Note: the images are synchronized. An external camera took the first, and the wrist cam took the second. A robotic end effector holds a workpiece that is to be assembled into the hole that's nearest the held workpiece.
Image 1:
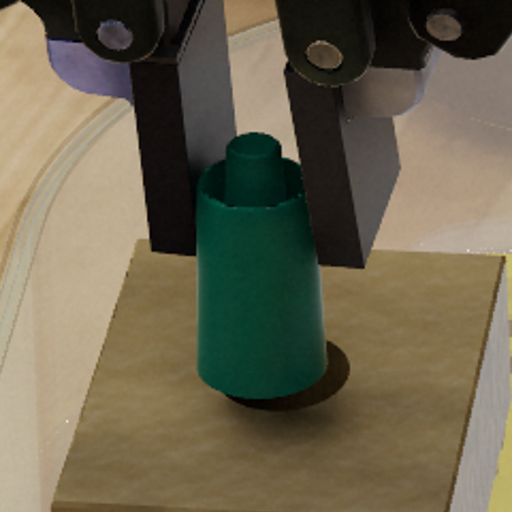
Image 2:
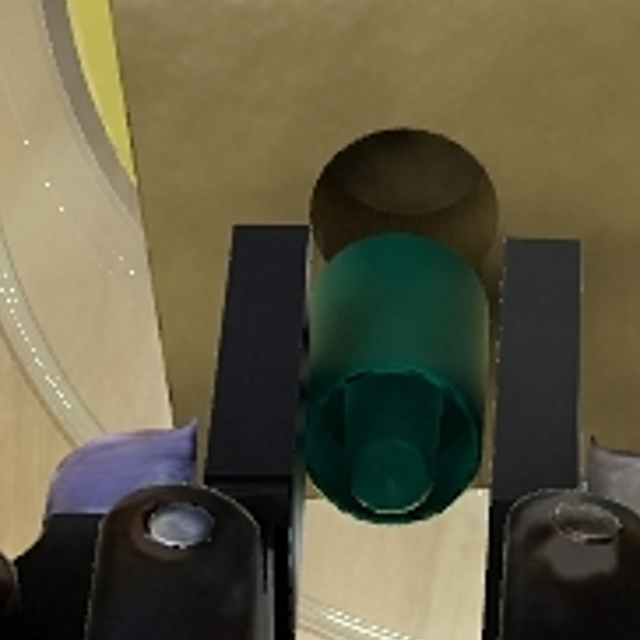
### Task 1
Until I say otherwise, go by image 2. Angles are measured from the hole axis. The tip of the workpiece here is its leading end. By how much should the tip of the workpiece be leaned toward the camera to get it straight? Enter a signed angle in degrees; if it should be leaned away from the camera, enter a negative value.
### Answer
5°
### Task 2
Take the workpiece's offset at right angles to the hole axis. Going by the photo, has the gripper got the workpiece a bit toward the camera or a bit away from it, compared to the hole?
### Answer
A bit away from the camera, 8.4 mm.
